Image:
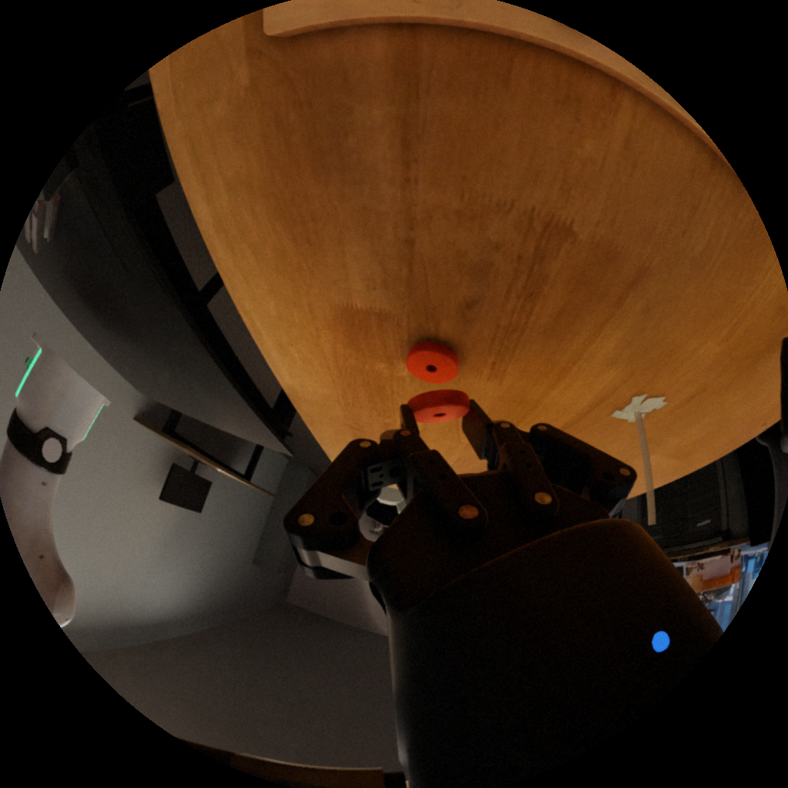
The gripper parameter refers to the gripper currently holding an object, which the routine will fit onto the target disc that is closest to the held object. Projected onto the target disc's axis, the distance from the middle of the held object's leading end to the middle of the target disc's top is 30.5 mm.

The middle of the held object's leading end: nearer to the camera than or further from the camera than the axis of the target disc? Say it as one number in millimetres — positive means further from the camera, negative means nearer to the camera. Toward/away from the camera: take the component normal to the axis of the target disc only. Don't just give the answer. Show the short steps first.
Leading end at (437, 400), target disc at (431, 368)
Gap along the axis ≈ 30.5 mm
Pushed straight on, it lands at (445, 361)
Its miss has a component of 10.4 px nearer to the camera
Scale that way ≈ 0.89 px/mm
Offset = 10.4 / 0.89 = 11.7 mm
Answer: -11.7
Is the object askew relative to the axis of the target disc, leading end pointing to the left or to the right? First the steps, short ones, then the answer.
Leading end at (437, 400)
10 mm back along its center line: (439, 416)
If it were straight, that would be at (434, 414)
The difference has a component of 5.2 px to the right
At about 1.68 px/mm, that's 5.2 / 1.68 = 3.1 mm
Its tail end leans asin(3.1 / 10) = 18° that way, so its leading end points to the left
Answer: left
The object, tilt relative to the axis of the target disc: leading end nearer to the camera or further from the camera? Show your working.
Leading end at (437, 400)
10 mm back along its center line: (439, 416)
If it were straight, that would be at (434, 414)
The difference has a component of 1.3 px further from the camera
At about 0.78 px/mm, that's 1.3 / 0.78 = 1.7 mm
Its tail end leans asin(1.7 / 10) = 10° that way, so its leading end points nearer to the camera
Answer: nearer
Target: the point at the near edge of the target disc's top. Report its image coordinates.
(434, 351)
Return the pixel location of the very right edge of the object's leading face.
(467, 397)
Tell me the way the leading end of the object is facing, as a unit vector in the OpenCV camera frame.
[-0.07, -0.93, 0.35]
